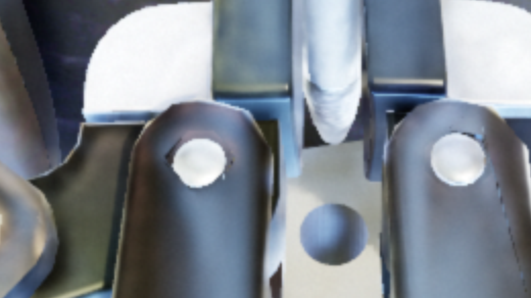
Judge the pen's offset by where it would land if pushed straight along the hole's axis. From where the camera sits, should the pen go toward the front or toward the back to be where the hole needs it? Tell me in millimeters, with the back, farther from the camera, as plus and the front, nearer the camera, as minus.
-4.7 mm
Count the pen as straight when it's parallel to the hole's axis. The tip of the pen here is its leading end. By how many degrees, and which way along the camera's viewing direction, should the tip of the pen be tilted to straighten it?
5° toward the camera
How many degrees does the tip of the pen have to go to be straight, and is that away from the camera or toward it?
5°, toward the camera
